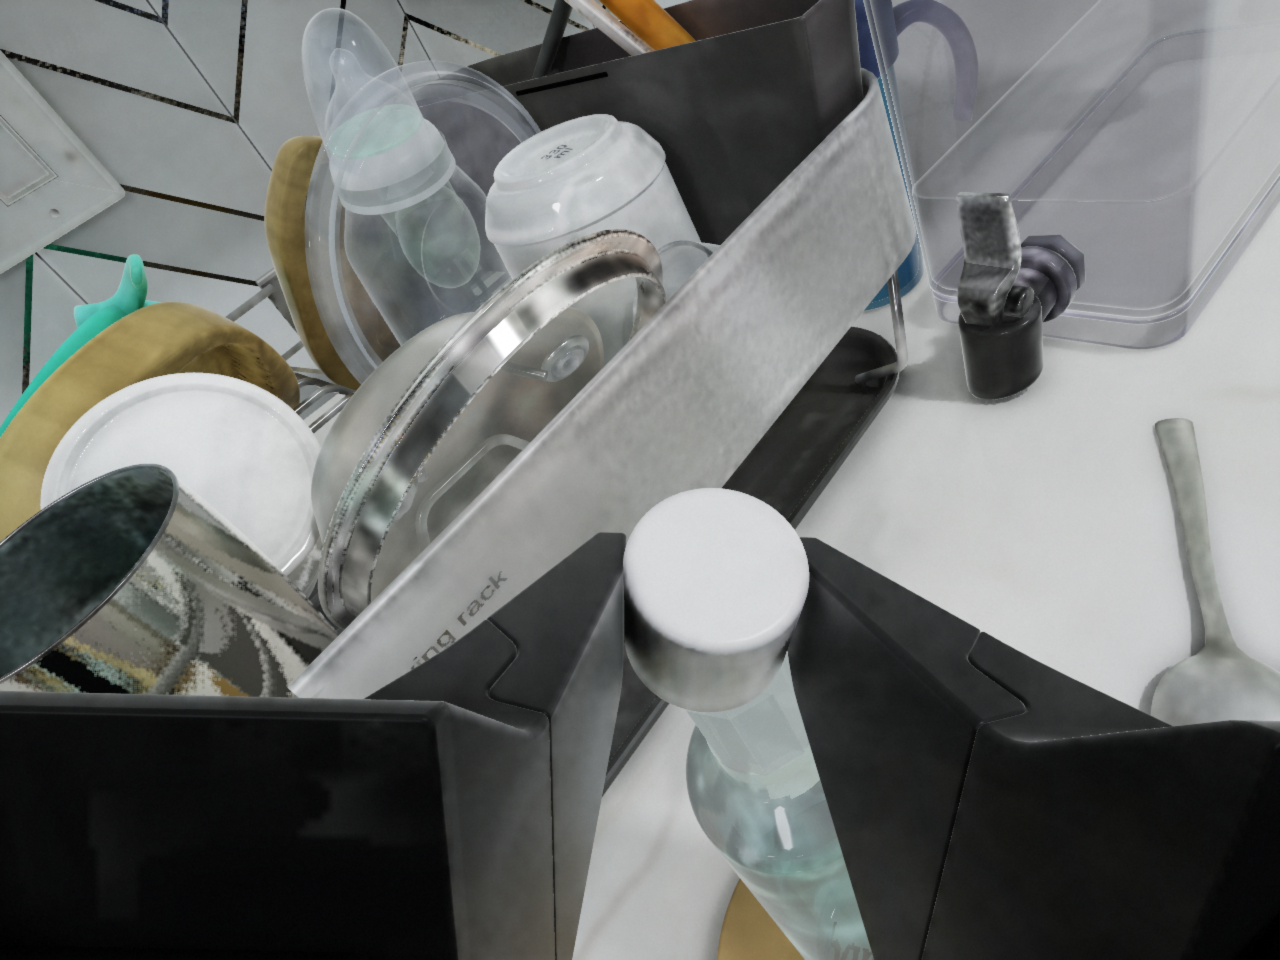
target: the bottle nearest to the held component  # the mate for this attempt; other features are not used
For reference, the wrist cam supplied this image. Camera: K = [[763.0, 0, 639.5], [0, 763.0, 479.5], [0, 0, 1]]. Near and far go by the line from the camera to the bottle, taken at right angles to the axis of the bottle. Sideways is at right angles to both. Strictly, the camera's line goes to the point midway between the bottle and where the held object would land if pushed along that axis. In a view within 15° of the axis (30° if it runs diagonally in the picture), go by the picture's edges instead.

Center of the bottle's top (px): [726, 664]
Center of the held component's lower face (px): [704, 633]
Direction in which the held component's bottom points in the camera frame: [0.00, 0.57, 0.82]
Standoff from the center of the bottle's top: 8 mm
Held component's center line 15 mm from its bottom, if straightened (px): [665, 568]
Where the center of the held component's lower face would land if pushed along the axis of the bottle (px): [722, 662]
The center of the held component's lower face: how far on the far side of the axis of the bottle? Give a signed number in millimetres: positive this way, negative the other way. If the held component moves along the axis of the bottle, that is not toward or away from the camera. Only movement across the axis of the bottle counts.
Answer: 1
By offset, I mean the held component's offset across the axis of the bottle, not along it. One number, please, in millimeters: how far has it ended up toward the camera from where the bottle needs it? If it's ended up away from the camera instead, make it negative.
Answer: -1 mm
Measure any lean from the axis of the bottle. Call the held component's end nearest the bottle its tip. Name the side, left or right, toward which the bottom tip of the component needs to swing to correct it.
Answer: right
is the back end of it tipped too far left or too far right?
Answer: right
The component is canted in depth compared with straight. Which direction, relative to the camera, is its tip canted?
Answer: Away from the camera
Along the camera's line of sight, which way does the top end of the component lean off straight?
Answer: Toward the camera
